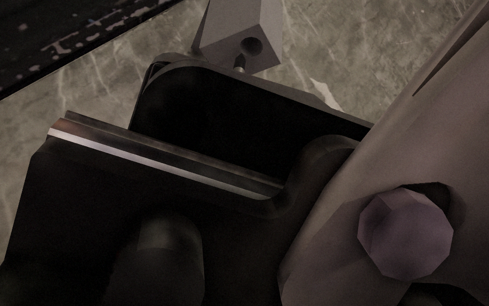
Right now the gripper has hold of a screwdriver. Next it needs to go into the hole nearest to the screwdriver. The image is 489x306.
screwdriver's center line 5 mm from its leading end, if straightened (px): (240, 59)
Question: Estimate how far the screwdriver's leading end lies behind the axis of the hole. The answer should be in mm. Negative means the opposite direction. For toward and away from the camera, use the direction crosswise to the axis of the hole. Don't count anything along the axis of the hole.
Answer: 2.5
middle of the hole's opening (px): (251, 47)
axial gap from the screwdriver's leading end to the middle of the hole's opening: 3.3 mm
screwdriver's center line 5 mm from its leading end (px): (240, 59)
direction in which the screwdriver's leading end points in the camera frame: [0.10, -0.75, 0.65]
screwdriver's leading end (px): (241, 53)
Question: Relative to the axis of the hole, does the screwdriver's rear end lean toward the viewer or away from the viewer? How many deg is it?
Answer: 4° away
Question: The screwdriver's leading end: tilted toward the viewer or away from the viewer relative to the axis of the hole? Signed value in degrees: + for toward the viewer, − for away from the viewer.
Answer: 4
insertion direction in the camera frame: [0.07, -0.71, 0.70]
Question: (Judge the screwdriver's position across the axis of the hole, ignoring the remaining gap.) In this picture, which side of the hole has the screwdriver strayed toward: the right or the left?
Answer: It has strayed toward the left.
